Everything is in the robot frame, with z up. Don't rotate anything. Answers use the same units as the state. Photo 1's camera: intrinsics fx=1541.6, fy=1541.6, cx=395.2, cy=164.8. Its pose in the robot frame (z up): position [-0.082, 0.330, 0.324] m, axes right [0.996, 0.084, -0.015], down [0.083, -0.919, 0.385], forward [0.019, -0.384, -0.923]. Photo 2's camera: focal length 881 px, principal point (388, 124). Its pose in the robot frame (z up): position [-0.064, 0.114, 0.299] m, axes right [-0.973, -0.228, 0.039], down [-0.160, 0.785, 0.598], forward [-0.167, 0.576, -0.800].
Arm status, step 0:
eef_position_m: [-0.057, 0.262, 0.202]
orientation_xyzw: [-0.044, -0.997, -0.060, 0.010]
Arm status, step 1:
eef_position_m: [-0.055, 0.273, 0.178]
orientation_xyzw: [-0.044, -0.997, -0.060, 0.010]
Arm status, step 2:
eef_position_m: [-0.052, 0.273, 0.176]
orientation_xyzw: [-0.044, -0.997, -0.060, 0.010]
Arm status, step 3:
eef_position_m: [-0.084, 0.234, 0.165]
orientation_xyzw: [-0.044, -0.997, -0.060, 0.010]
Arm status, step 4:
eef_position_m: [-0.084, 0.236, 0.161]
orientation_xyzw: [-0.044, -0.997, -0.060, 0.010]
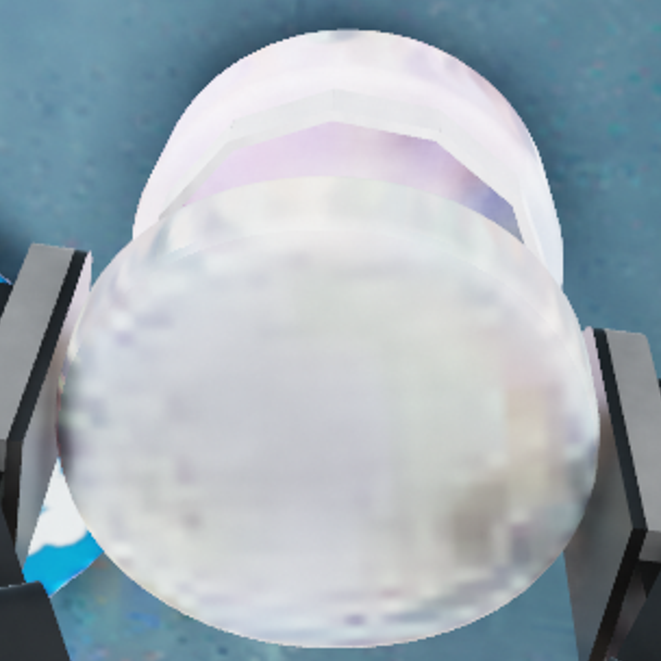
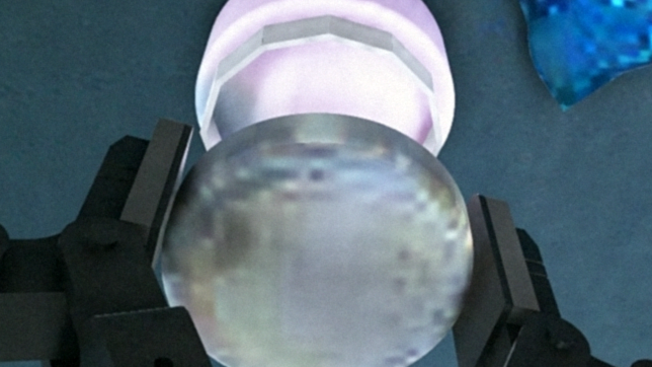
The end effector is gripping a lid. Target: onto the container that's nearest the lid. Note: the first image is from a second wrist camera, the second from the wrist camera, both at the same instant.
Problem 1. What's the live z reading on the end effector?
0.161
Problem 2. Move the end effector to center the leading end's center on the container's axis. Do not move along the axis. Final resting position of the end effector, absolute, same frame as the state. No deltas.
[-0.083, 0.233, 0.161]
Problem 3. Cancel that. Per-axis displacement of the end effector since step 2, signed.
[-0.032, -0.037, -0.015]
